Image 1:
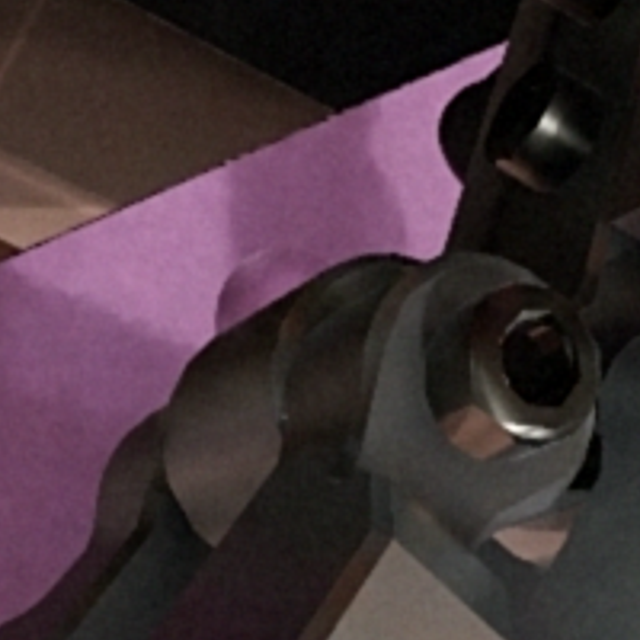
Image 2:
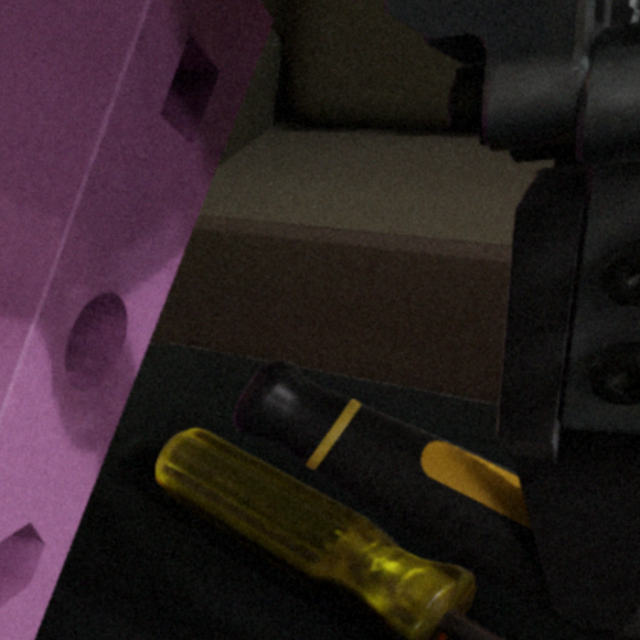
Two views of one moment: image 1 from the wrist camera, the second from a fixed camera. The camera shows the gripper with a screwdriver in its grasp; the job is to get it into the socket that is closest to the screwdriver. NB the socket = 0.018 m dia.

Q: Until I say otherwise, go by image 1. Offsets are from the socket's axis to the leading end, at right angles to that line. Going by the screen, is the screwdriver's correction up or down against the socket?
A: The correction is down on the screen.
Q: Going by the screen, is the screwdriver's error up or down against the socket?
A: The error is up on the screen.
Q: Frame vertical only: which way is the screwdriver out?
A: Toward the top
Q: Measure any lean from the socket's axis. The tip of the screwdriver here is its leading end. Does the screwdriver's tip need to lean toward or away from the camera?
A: It needs to lean away from the camera.
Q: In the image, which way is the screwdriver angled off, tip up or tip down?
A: Tip down
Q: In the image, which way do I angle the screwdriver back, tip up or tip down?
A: Tip up
